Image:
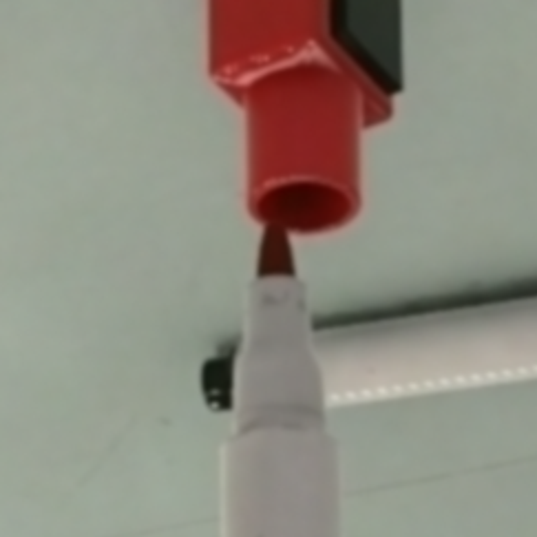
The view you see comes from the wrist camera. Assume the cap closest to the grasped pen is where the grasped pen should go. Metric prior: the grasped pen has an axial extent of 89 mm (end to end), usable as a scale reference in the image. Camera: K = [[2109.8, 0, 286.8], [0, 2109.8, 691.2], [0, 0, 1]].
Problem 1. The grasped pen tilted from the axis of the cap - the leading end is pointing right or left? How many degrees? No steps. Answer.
Left, 1°
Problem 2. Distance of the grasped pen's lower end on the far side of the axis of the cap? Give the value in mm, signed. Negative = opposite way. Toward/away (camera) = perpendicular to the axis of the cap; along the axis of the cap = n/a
-1.8
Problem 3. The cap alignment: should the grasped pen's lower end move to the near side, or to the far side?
Far side
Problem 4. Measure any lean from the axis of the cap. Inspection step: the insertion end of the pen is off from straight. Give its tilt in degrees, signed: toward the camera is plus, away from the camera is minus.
5°
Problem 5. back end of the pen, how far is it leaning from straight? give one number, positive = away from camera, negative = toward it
+5°
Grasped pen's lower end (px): [274, 225]
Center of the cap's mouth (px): [304, 206]
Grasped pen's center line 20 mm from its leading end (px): [281, 469]
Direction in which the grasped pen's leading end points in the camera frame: [-0.03, -0.97, 0.22]
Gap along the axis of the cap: 2.7 mm
